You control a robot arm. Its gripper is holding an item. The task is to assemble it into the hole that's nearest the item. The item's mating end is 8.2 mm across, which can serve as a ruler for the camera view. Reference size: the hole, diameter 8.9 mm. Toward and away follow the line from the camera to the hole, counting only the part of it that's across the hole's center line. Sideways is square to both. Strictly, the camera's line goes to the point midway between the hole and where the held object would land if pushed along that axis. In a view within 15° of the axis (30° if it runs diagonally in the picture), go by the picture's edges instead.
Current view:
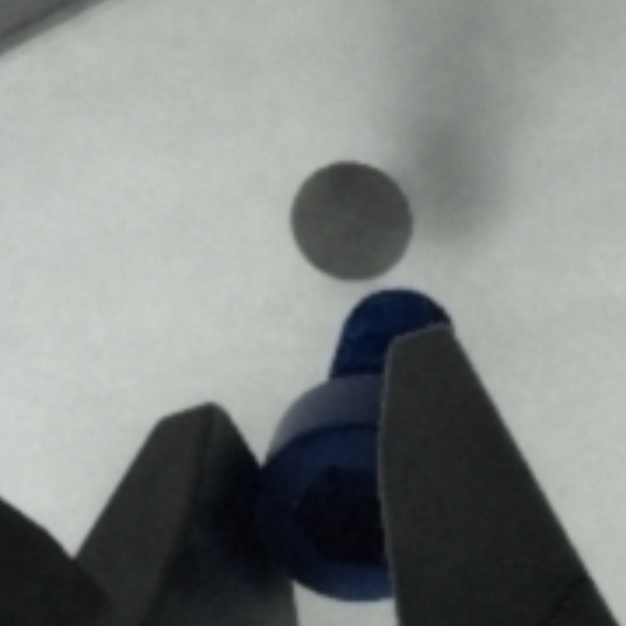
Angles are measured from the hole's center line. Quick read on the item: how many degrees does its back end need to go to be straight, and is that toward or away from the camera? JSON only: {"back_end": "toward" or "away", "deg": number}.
{"back_end": "toward", "deg": 2.2}
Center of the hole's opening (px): (351, 221)
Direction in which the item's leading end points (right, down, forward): [0.18, -0.36, 0.91]
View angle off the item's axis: 23.8°
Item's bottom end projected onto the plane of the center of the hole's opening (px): (418, 303)
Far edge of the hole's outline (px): (322, 271)
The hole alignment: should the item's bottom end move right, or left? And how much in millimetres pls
7.4 mm left
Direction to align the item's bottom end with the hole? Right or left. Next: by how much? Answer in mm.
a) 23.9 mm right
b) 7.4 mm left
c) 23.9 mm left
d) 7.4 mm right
b
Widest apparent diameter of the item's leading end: 115 px
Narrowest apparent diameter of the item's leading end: 104 px
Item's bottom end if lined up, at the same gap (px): (330, 253)
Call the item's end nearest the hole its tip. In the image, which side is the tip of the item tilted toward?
Left
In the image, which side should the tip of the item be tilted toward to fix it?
Right
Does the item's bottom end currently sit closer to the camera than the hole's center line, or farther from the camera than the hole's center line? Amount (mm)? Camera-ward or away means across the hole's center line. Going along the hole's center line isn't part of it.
2.9 mm farther
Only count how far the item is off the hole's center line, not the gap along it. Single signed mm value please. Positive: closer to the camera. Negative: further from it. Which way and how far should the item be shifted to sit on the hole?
2.9
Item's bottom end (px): (399, 338)
